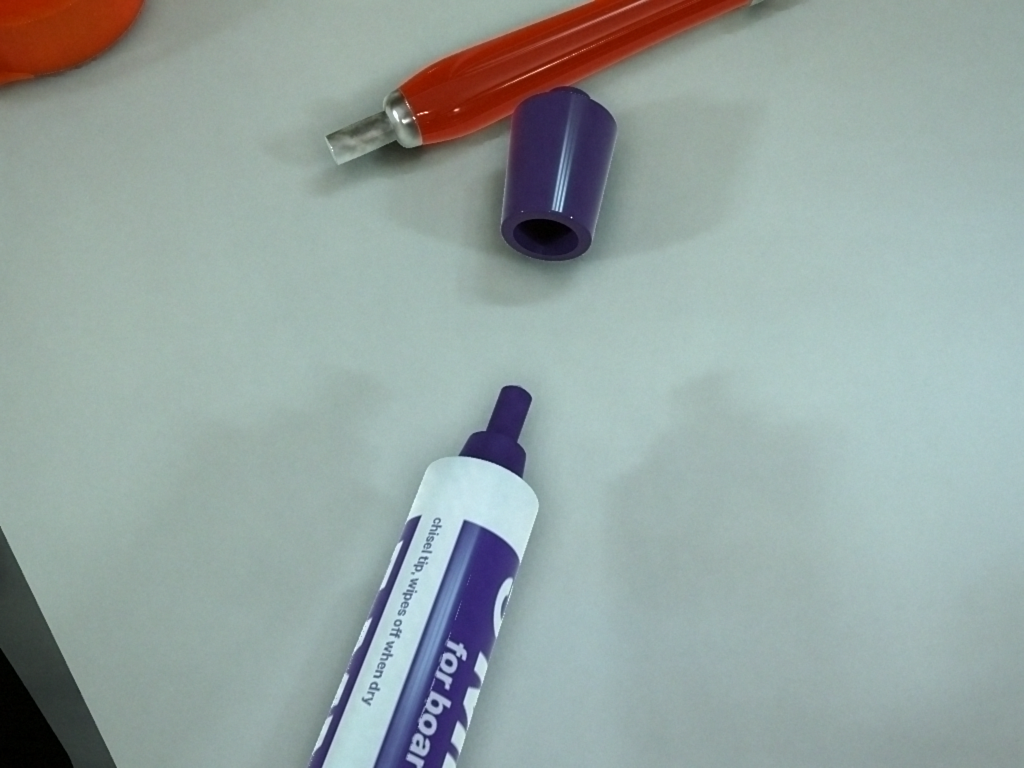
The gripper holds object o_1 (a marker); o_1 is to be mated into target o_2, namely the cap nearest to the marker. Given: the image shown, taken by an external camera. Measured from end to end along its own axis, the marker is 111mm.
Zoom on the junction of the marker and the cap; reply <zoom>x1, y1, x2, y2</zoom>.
<zoom>170, 60, 710, 600</zoom>
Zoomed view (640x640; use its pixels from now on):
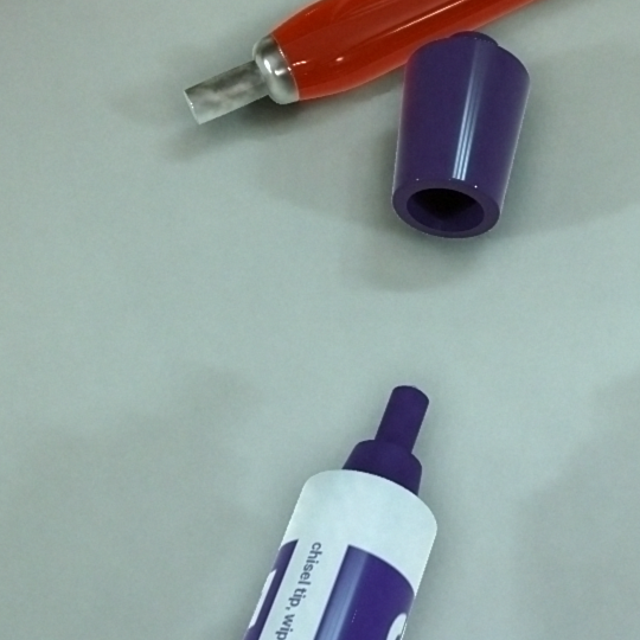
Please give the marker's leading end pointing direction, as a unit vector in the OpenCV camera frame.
[0.29, -0.78, 0.56]
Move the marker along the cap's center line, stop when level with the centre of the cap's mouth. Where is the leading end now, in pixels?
(449, 181)
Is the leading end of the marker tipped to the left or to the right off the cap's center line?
Right
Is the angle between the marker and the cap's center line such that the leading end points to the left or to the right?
Right
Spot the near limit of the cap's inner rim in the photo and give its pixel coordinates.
(449, 188)
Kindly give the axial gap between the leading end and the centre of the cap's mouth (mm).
31 mm
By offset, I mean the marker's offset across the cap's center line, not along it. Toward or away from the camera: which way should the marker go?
Away from the camera
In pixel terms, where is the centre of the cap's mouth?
(445, 210)
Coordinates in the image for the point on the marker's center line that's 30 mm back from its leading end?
(342, 587)
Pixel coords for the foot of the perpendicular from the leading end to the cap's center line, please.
(411, 409)
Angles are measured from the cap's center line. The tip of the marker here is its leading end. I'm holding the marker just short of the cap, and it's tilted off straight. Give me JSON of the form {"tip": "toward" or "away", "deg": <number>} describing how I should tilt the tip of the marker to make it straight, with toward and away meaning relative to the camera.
{"tip": "toward", "deg": 9}
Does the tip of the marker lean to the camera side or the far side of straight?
It leans to the far side, by 9°.
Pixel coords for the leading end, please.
(414, 385)
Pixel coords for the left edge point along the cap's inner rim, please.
(406, 203)
